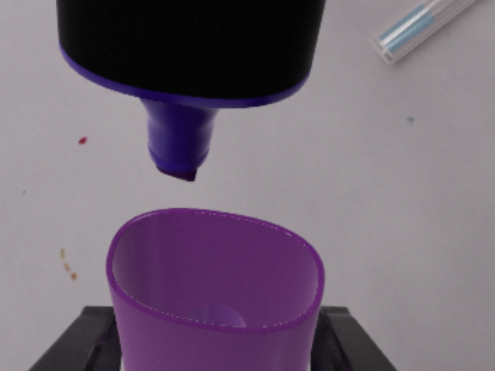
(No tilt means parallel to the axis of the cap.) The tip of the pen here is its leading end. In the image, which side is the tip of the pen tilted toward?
Left

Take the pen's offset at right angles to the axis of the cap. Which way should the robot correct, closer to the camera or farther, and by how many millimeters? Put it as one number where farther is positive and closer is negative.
-12.0 mm

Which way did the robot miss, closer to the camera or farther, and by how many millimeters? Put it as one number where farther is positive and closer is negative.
+12.0 mm

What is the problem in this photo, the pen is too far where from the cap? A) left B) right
A
